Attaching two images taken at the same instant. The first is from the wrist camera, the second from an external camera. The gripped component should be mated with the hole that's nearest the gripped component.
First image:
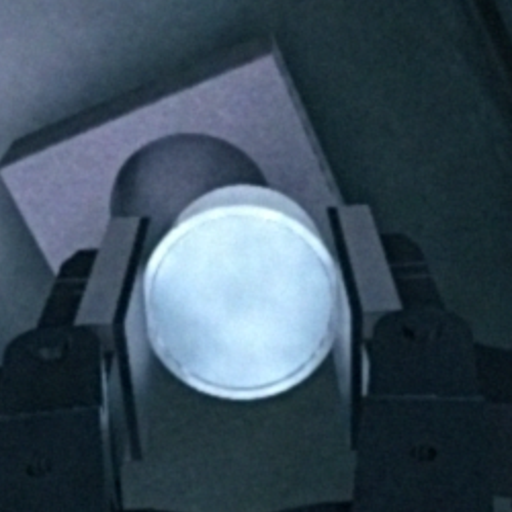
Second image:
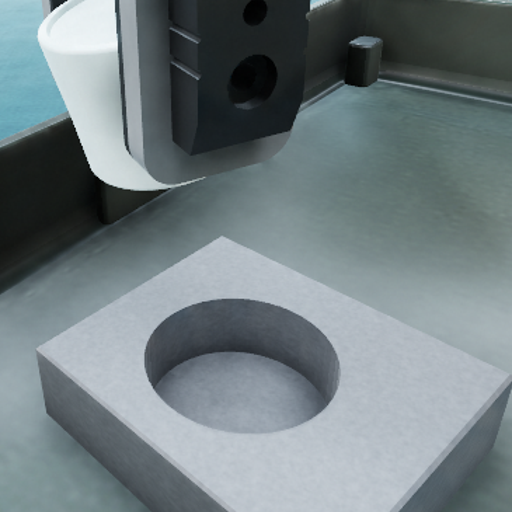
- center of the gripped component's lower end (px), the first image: x=244, y=264
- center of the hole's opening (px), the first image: x=190, y=210
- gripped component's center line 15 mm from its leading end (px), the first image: x=242, y=288
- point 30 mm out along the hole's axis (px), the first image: x=181, y=275
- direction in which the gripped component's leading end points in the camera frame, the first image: [0.05, -0.20, 0.98]
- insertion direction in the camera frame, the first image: [0.04, -0.40, 0.91]
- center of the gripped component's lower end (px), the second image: x=170, y=141
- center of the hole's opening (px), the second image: x=239, y=358
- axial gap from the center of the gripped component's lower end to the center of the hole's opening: 39.8 mm
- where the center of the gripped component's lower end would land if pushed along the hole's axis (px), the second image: x=176, y=329
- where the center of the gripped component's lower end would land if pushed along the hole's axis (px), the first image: x=245, y=177

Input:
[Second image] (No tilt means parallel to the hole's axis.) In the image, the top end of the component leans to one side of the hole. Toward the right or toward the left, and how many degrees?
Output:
Toward the left, 11°

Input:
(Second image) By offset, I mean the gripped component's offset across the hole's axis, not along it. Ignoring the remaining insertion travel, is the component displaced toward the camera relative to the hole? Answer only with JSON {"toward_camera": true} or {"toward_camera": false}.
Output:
{"toward_camera": false}

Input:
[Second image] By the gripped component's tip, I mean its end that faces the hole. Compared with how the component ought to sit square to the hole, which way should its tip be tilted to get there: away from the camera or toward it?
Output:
Toward it

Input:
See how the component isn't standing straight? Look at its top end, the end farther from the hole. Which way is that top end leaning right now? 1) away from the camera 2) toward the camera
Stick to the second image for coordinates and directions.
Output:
2

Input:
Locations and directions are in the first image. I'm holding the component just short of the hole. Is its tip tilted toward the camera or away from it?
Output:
Away from the camera.

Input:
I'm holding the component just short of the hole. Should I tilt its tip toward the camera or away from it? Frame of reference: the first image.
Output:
Toward the camera.

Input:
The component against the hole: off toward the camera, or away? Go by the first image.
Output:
toward the camera

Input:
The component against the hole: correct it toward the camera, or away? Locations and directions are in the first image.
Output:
away
